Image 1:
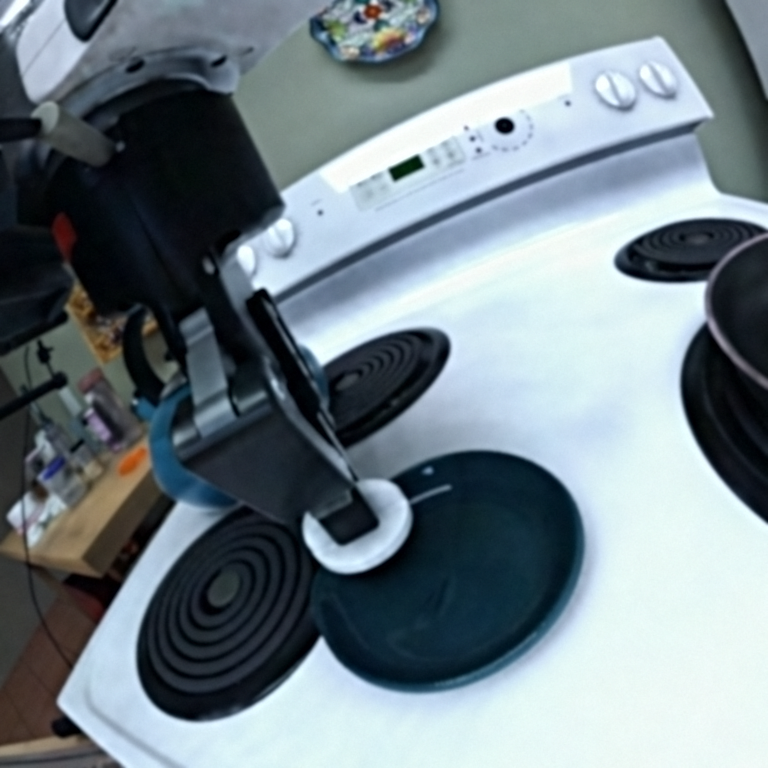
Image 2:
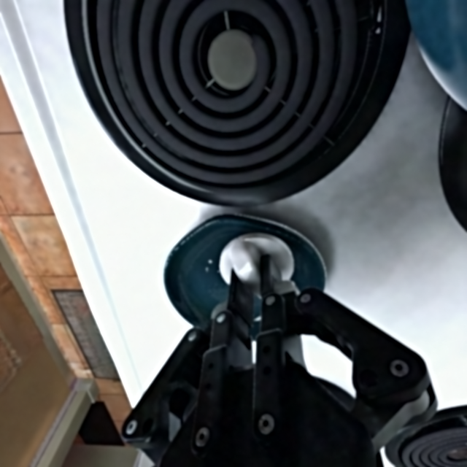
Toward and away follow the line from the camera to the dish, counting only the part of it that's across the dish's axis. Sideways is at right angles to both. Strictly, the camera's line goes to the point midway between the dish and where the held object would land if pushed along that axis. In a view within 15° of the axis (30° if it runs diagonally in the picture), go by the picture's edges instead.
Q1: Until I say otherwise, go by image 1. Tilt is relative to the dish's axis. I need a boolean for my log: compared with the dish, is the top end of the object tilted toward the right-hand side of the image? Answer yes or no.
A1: yes

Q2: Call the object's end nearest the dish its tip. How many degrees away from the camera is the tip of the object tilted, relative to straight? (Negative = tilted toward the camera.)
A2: 2°

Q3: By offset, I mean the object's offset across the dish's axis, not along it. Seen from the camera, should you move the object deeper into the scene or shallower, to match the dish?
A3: Shallower

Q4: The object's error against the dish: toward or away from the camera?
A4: Away

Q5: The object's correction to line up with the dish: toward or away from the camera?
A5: Toward

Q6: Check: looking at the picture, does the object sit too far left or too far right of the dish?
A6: Too far left

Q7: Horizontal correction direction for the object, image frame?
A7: right

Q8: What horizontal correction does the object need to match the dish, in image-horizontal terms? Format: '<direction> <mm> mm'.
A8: right 20.0 mm
